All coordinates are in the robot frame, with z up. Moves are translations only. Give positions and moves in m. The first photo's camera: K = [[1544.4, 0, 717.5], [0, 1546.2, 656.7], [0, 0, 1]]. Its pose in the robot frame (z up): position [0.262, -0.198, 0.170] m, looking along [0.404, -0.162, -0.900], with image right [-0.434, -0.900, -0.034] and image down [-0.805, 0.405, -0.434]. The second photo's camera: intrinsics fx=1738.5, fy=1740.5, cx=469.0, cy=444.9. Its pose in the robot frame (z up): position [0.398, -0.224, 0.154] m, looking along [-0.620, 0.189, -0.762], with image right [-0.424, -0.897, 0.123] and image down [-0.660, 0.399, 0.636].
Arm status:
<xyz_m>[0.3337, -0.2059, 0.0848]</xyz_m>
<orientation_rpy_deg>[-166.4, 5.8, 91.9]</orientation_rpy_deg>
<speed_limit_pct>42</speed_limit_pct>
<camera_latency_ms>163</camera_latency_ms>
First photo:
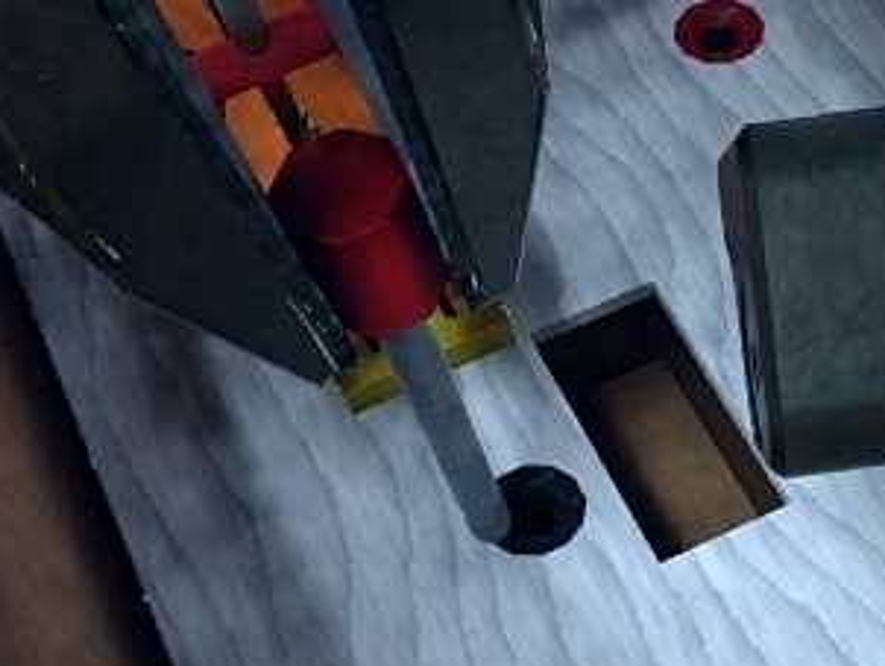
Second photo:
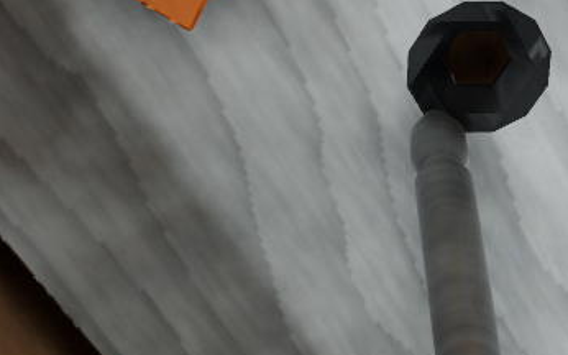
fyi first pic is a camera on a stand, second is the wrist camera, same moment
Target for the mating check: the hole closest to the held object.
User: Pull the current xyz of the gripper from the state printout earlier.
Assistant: [0.3337, -0.2059, 0.0848]

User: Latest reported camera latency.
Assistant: 163 ms
